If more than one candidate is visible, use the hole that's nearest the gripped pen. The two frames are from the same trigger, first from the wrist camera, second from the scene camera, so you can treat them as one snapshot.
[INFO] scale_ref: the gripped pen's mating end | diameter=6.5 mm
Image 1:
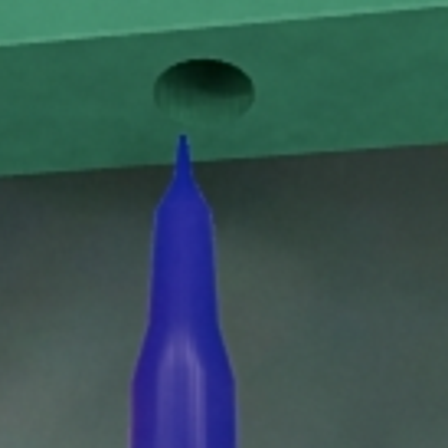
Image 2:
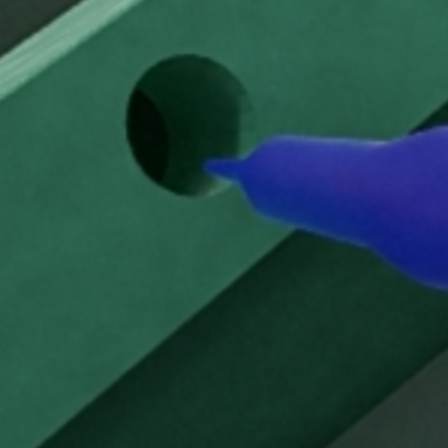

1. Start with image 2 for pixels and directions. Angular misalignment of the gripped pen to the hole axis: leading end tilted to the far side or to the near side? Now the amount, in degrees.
Near side, 5 degrees
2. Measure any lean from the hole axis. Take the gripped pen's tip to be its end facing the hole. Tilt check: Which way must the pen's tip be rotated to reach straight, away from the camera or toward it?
The tip must be rotated 5° away from the camera.
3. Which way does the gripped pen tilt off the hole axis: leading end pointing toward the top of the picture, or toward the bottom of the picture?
Up
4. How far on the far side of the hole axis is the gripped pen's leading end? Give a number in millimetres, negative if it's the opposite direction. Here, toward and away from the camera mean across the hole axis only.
-1.3
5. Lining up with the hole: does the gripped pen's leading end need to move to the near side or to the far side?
Far side
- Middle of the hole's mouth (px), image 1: [203, 93]
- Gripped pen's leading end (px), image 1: [183, 136]
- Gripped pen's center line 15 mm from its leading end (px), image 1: [183, 269]
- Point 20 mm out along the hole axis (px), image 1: [201, 251]
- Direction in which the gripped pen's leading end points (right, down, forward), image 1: [0.00, -0.92, 0.39]
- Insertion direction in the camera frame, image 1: [0.02, -0.82, 0.57]
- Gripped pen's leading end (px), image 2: [208, 166]
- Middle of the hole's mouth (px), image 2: [192, 125]
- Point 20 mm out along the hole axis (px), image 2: [329, 94]
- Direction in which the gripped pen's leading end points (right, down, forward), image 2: [-0.71, -0.09, 0.70]
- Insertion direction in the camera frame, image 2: [-0.62, 0.09, 0.78]
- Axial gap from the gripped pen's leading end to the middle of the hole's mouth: 3.6 mm
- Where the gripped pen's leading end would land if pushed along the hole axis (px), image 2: [186, 170]
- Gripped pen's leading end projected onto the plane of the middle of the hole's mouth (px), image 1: [183, 110]
